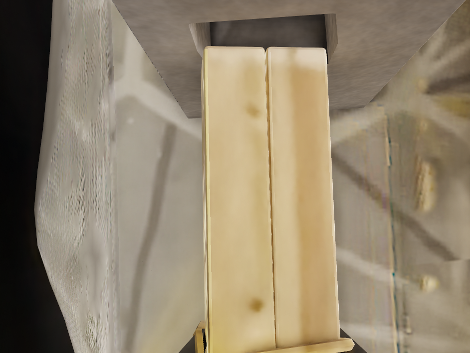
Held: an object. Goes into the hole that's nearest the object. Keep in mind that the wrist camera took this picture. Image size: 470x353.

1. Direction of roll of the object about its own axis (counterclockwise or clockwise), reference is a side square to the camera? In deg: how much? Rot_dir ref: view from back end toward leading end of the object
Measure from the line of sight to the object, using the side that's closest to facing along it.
10° clockwise

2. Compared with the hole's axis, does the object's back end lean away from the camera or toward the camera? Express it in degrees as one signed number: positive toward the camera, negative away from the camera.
2
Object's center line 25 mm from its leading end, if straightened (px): (268, 186)
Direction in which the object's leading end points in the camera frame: [-0.02, -0.99, 0.16]

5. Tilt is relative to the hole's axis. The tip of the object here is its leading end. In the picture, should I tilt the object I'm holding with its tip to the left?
Yes
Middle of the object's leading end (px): (261, 69)
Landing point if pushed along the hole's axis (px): (260, 53)
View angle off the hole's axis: 70°
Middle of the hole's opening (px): (267, 46)
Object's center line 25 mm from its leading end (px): (265, 186)

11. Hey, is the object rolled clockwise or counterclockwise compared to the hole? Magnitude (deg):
8° clockwise

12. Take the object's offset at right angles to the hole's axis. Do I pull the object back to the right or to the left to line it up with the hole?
right

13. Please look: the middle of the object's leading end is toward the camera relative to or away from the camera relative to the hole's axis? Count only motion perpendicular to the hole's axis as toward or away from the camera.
Away

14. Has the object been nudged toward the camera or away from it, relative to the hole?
Away from it
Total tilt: 3°
